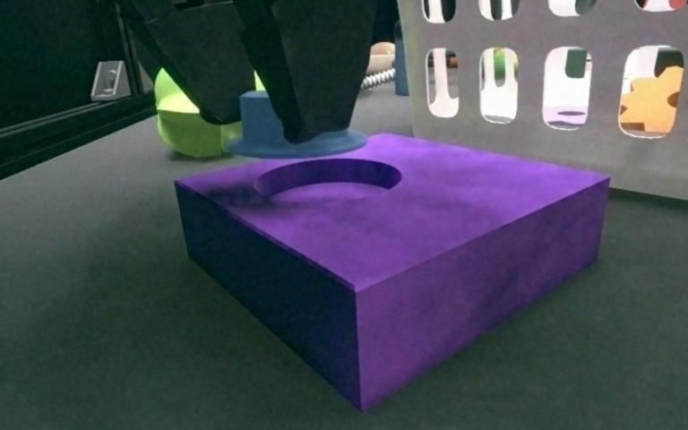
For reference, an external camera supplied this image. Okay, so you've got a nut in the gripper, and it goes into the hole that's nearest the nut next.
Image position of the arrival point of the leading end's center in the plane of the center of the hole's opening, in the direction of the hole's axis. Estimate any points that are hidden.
(301, 185)
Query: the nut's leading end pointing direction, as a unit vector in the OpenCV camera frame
[0.03, 0.94, 0.34]
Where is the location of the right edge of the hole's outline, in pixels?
(400, 172)
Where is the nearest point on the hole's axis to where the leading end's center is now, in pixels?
(325, 138)
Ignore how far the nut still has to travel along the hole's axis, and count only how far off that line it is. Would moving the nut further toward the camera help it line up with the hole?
No
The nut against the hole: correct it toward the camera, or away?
away
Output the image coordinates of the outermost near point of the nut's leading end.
(297, 160)
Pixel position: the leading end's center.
(298, 145)
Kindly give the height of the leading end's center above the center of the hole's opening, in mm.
10 mm
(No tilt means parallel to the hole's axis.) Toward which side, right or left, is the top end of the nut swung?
right
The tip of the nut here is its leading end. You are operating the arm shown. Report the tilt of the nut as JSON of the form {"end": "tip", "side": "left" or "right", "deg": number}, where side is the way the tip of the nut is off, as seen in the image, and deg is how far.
{"end": "tip", "side": "left", "deg": 2}
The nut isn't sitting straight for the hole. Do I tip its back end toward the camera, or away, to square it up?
Toward
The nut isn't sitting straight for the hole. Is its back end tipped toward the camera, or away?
Away
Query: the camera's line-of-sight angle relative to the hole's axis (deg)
73°
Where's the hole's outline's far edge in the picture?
(324, 159)
